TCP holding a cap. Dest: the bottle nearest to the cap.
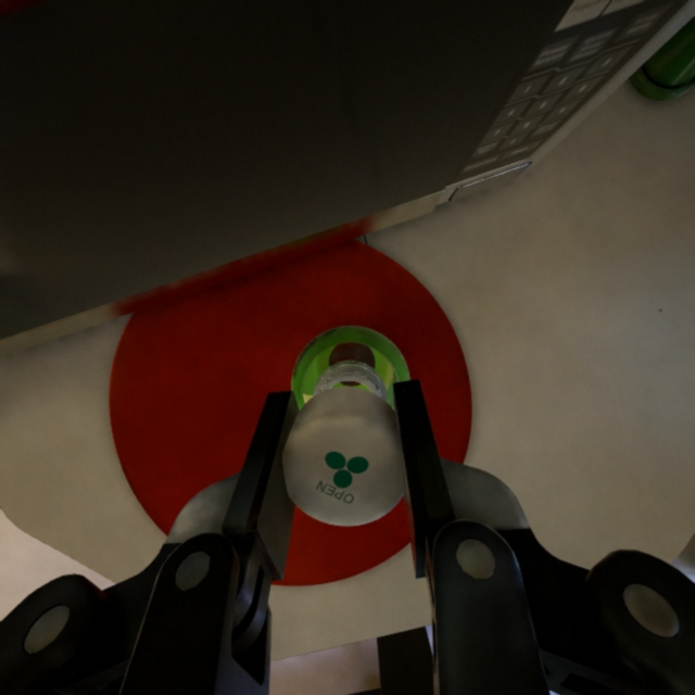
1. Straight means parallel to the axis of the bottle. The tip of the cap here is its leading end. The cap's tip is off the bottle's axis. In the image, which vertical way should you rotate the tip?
Down

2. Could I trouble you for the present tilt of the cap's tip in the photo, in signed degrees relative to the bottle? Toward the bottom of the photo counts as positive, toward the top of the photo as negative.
-14°

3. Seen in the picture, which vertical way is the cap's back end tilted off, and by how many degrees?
Down, 14°
